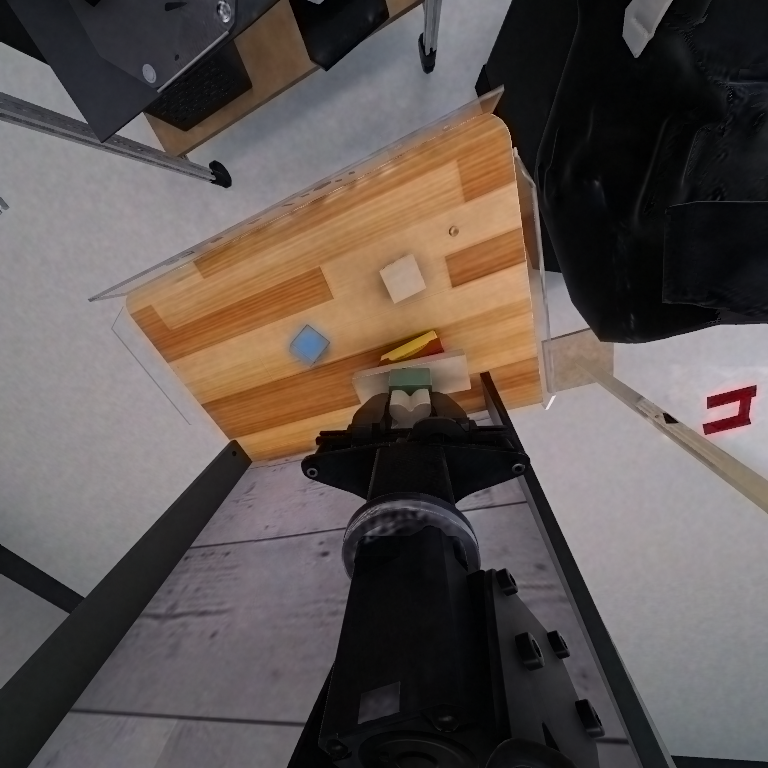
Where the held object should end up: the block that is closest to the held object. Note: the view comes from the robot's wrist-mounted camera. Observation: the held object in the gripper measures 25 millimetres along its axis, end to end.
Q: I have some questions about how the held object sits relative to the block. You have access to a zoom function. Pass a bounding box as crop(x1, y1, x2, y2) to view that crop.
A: crop(380, 360, 480, 460)
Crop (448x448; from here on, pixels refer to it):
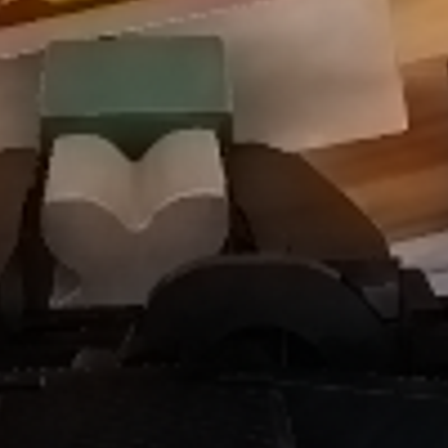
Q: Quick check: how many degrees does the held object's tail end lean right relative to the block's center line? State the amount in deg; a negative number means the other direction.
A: 1
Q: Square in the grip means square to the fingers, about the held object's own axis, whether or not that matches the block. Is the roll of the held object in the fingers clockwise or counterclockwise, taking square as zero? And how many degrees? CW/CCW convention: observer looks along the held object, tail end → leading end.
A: clockwise, 1°
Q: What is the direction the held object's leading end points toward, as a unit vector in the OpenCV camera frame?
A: [0.09, -0.31, 0.94]
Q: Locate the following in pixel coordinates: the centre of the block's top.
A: (138, 197)
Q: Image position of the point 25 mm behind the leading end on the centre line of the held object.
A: (136, 280)
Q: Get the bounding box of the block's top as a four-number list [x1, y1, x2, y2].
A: [37, 111, 233, 275]
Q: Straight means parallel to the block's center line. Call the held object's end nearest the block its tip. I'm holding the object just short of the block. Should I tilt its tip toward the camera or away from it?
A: Toward the camera.
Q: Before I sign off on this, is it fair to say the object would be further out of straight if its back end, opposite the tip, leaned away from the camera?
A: No
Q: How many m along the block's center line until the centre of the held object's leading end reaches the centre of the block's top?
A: 0.0024 m
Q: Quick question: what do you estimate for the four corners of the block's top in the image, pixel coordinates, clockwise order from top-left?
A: (37, 116), (233, 111), (233, 273), (51, 275)
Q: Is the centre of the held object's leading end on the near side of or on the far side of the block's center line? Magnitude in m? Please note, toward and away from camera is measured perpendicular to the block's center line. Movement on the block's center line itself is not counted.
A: 0.0000 m
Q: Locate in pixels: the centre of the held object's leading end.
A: (136, 205)
